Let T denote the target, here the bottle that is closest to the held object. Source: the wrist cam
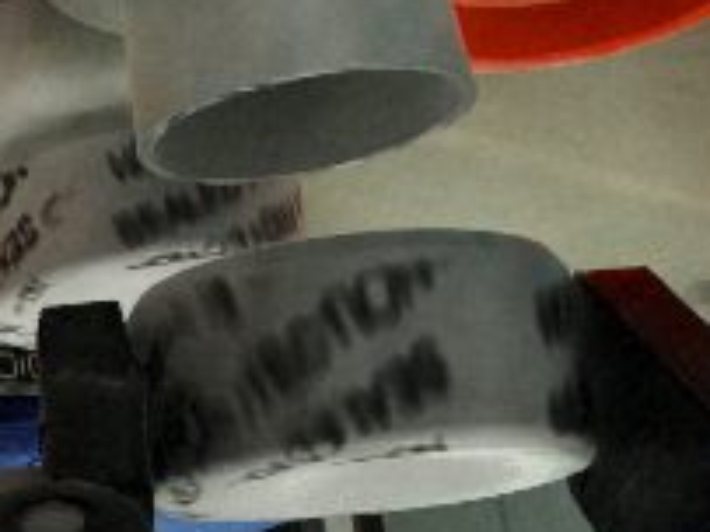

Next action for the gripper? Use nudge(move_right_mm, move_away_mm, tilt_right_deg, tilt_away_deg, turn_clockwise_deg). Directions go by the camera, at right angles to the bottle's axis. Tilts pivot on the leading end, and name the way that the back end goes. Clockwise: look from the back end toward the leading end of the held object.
nudge(-0.5, 0.2, 4, 1, 0)
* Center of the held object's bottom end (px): (343,284)
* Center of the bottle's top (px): (306,129)
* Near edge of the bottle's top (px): (295,74)
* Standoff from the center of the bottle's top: 14.6 mm
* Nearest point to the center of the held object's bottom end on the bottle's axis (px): (337,286)
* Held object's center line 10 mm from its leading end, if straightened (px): (366,397)
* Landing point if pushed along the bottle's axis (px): (312,127)
